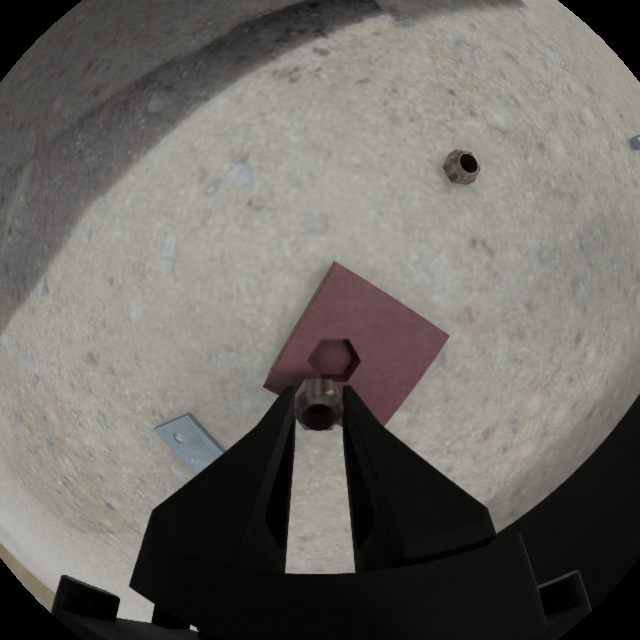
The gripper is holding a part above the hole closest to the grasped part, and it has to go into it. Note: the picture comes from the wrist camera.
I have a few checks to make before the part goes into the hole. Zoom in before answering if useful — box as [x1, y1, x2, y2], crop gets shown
[250, 300, 380, 430]
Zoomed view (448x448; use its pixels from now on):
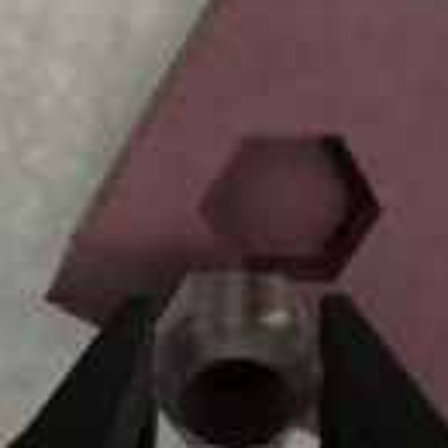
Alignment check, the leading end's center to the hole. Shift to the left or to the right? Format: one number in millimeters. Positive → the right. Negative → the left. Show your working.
Leading end at (235, 335), hole at (290, 210)
Gap along the axis ≈ 23.8 mm
Pushed straight in, it lands at (236, 257)
Its miss has a component of 57.1 px to the left
Scale that way ≈ 6.82 px/mm
Offset = 57.1 / 6.82 = 8.4 mm
So: 8.4
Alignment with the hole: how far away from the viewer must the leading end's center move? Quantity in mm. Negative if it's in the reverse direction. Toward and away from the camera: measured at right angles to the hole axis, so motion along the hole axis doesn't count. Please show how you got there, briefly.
Leading end at (235, 335), hole at (290, 210)
Gap along the axis ≈ 23.8 mm
Pushed straight in, it lands at (236, 257)
Its miss has a component of 43.9 px away from the viewer
Scale that way ≈ 6.23 px/mm
Offset = 43.9 / 6.23 = 7.0 mm
So: -7.0
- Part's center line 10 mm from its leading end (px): (235, 379)
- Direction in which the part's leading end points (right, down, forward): [-0.01, -0.25, 0.97]
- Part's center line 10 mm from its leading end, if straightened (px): (235, 377)
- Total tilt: 1°
